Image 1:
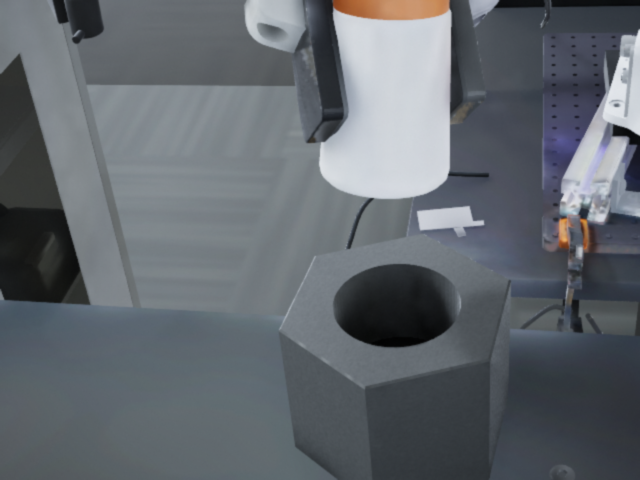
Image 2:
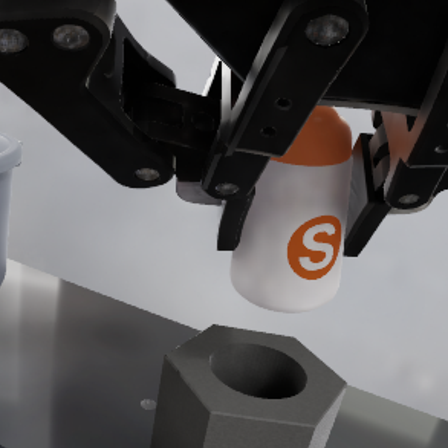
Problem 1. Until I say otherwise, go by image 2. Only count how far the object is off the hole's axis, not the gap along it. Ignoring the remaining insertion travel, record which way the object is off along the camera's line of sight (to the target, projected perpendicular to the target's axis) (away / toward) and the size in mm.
Toward, 8 mm
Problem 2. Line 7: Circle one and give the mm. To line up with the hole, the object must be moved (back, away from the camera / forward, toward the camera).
Back, away from the camera, 8 mm
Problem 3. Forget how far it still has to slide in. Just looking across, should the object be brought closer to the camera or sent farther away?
farther away
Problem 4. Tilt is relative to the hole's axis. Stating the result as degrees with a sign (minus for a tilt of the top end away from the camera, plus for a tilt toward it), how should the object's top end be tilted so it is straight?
-12°
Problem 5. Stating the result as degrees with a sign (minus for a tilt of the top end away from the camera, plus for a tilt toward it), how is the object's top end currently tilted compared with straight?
+12°
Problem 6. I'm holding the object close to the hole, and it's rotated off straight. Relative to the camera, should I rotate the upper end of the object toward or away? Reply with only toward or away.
away
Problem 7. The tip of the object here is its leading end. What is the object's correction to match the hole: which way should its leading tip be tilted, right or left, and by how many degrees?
Left, 6 degrees
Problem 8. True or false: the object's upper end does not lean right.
true
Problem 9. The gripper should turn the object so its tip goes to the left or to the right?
So the tip goes to the left.
